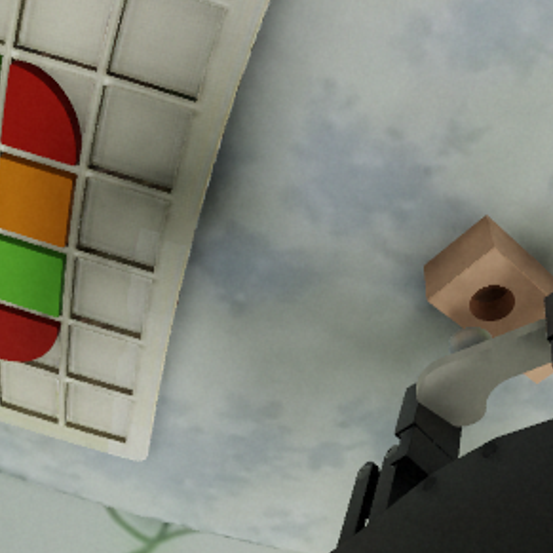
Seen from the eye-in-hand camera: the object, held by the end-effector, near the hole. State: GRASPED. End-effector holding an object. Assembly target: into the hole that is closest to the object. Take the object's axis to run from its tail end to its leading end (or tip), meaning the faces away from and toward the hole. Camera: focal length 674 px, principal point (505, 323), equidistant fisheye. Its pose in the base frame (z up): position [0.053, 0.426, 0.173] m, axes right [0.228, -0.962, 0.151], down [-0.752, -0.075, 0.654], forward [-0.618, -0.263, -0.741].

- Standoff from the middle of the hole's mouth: 16.3 mm
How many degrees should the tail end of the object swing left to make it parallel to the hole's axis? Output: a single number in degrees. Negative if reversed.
1
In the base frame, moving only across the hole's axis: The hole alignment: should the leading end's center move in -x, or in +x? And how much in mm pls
-x, 0.2 mm
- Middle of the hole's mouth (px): (492, 303)
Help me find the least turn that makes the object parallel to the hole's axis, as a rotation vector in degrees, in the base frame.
[-1, 0, 0]
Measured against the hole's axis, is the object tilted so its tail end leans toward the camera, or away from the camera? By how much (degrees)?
Away, 1 degree
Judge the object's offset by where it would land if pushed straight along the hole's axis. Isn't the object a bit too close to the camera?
Yes
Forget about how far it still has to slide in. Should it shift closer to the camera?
No
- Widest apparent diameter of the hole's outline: 47 px
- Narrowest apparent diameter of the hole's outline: 35 px
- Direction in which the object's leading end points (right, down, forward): [-0.16, -0.66, 0.73]
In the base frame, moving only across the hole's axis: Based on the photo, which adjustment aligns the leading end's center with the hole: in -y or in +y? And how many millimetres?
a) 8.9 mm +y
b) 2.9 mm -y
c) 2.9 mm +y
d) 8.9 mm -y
d
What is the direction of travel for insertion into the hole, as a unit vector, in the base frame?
[0.00, 0.00, -1.00]
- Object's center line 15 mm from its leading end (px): (476, 375)
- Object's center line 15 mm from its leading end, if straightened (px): (475, 375)
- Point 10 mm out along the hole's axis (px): (496, 325)
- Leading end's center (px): (469, 337)
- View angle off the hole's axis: 40 degrees
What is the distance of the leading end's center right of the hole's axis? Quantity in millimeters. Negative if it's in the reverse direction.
-8.3
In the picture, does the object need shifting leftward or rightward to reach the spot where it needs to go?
It needs shifting rightward.
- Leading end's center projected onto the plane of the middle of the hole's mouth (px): (463, 300)
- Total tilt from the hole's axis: 1 degree
